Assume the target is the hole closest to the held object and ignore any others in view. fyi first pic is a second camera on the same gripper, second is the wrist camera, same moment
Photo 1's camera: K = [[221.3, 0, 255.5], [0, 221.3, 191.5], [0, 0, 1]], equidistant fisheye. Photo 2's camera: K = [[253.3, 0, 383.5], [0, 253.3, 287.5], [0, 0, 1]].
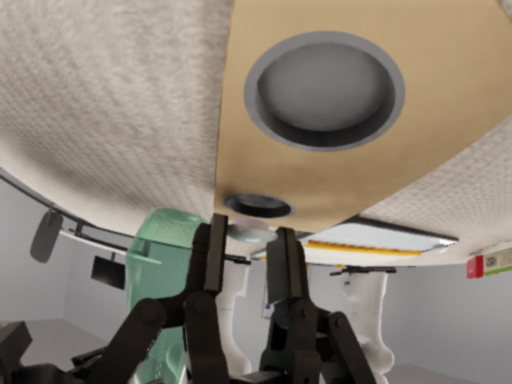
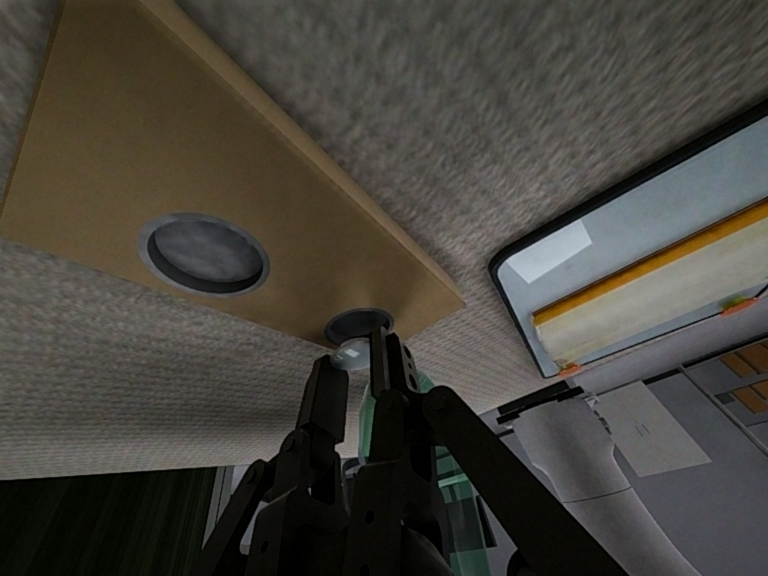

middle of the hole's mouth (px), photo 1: (259, 208)
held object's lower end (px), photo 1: (250, 223)
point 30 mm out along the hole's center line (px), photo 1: (253, 263)
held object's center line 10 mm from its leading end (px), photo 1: (248, 241)
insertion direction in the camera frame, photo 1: [0.11, -0.91, 0.40]
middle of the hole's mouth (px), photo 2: (360, 329)
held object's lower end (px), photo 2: (356, 346)
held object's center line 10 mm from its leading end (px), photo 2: (359, 364)
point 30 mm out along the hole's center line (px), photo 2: (368, 381)
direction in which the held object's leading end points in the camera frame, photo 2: [-0.22, -0.75, 0.63]
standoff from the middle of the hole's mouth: 9.1 mm
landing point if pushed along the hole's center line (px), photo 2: (354, 332)
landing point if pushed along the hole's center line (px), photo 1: (252, 206)
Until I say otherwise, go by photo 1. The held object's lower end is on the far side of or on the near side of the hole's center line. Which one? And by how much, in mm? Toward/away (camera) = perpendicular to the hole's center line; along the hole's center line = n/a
near side, 0.9 mm
